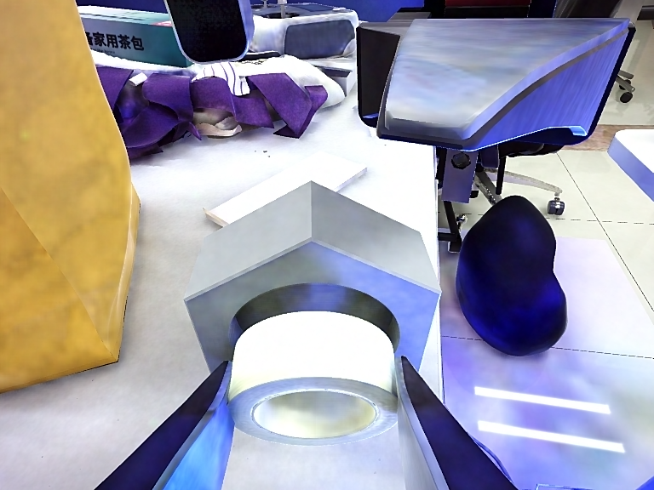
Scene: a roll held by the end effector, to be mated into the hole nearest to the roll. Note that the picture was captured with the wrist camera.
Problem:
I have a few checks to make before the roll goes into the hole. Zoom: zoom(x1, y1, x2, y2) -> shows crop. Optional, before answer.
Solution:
zoom(140, 140, 490, 490)
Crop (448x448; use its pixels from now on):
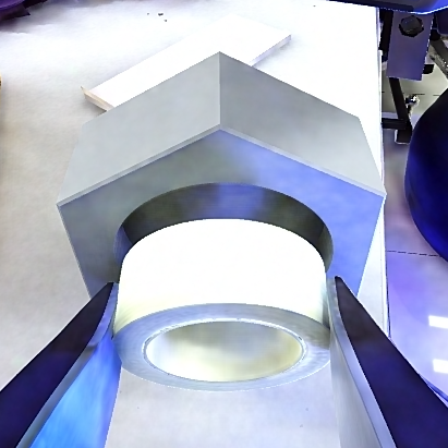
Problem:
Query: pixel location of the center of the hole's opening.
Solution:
[224, 258]
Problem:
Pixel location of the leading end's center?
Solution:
[224, 275]
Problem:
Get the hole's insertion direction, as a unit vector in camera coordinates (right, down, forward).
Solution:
[-0.04, -0.64, 0.77]
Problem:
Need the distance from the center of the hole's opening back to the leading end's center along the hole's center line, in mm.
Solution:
4.2
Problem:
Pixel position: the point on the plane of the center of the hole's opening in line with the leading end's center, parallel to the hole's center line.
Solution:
[224, 260]
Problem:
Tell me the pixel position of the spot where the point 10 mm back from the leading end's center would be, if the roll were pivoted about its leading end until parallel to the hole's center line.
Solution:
[224, 316]
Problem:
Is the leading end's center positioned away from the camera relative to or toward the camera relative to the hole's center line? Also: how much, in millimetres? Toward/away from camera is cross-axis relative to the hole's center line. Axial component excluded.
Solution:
0.7 mm away
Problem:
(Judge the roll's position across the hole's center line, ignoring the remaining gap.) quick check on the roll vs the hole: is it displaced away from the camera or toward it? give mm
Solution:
away from the camera, 0.7 mm
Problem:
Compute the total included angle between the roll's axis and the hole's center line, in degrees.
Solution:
5
